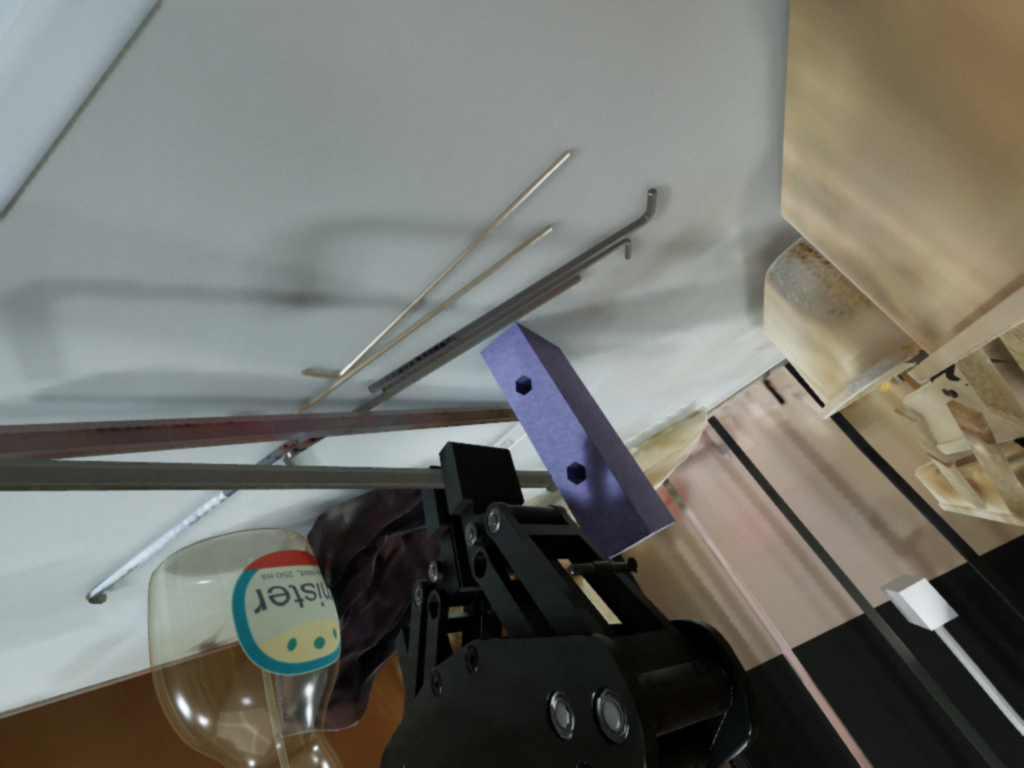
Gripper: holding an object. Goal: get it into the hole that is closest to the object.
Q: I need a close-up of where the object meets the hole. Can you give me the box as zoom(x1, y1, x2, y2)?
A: zoom(510, 440, 610, 540)
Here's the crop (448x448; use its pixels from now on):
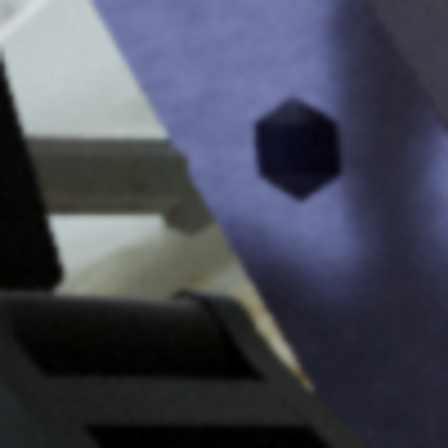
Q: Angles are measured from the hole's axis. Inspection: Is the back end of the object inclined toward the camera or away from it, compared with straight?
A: The back end is inclined 24° away from the camera.
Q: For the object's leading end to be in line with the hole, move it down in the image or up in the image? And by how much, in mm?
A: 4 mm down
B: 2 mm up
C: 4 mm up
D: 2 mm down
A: B
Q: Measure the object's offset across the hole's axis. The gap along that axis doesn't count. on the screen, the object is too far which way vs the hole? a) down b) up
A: a
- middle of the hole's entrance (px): (297, 148)
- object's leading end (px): (170, 176)
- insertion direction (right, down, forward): [0.49, 0.17, 0.86]
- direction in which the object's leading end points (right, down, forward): [0.80, 0.13, 0.58]
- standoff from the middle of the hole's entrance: 25 mm
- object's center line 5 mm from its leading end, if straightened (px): (140, 177)
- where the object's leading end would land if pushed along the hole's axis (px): (301, 174)
